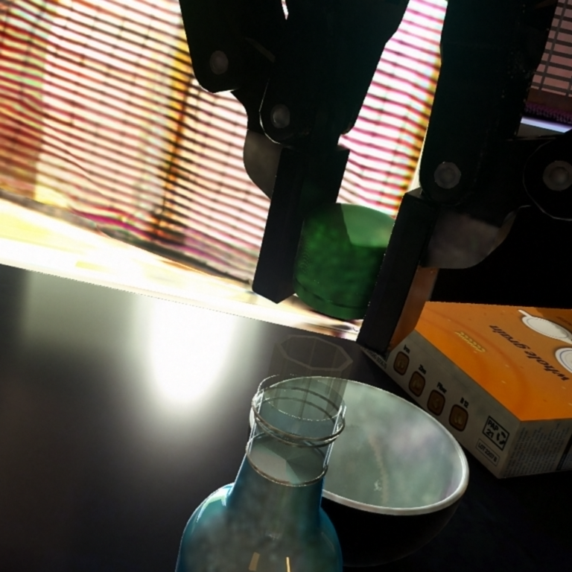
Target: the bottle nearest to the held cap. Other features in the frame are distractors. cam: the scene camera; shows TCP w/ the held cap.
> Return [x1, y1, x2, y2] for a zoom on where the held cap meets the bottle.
[160, 190, 430, 460]
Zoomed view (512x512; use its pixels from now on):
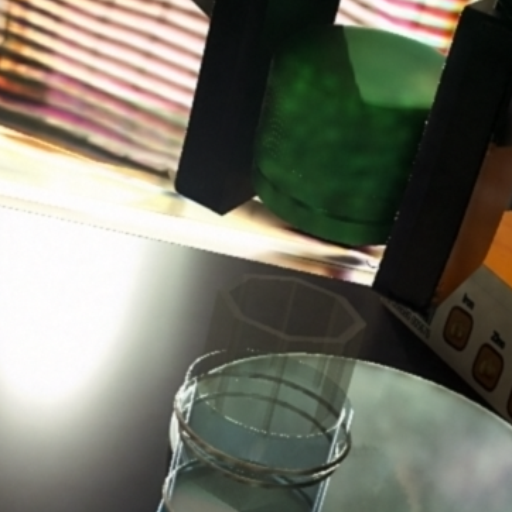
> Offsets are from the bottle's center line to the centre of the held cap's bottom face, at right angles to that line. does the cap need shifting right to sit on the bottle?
no
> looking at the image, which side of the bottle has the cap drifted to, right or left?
right
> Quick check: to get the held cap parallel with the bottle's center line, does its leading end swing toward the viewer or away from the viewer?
Toward
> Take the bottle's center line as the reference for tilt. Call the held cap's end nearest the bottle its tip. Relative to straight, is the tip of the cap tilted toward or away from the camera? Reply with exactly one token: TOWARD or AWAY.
AWAY
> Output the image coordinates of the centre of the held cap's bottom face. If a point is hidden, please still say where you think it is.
(344, 190)
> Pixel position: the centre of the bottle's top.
(292, 306)
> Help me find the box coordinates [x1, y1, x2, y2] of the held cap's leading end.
[250, 141, 437, 246]
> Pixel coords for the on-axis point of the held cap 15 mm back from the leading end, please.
(369, 90)
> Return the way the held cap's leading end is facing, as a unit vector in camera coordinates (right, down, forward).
[-0.16, 0.84, 0.53]
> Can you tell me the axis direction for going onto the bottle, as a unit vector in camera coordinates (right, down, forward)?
[-0.21, 0.92, 0.32]
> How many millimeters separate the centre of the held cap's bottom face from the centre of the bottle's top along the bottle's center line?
18.0 mm
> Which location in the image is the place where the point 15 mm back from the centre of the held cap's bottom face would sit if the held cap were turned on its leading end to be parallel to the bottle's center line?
(372, 82)
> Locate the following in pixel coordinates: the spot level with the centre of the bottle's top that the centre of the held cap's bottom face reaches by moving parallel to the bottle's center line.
(312, 311)
